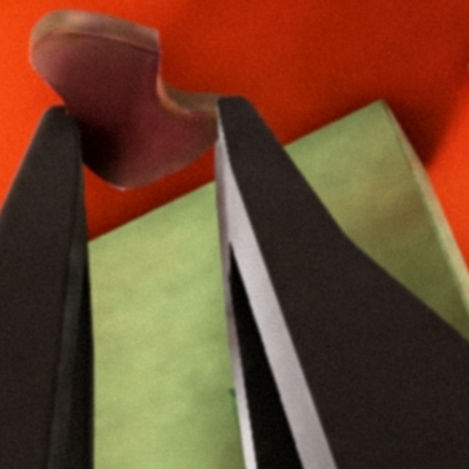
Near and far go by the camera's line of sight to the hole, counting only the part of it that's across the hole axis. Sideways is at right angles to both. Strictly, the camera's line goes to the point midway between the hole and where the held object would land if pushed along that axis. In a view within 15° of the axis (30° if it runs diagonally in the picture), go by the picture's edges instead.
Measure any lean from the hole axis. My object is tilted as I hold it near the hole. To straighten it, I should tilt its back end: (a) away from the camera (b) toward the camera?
b
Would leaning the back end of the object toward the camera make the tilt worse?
No
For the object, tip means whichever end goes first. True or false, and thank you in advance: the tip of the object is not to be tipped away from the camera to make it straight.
False
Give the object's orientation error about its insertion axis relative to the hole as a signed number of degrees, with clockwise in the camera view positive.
4°
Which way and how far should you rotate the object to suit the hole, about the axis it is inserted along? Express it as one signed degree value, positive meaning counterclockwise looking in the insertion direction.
+4°
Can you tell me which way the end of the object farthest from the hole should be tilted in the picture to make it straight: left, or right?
Right
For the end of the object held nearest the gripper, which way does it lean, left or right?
left
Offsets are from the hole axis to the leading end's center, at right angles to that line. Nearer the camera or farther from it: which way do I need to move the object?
Nearer the camera.
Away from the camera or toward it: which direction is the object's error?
Away from the camera.
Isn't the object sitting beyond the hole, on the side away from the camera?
Yes
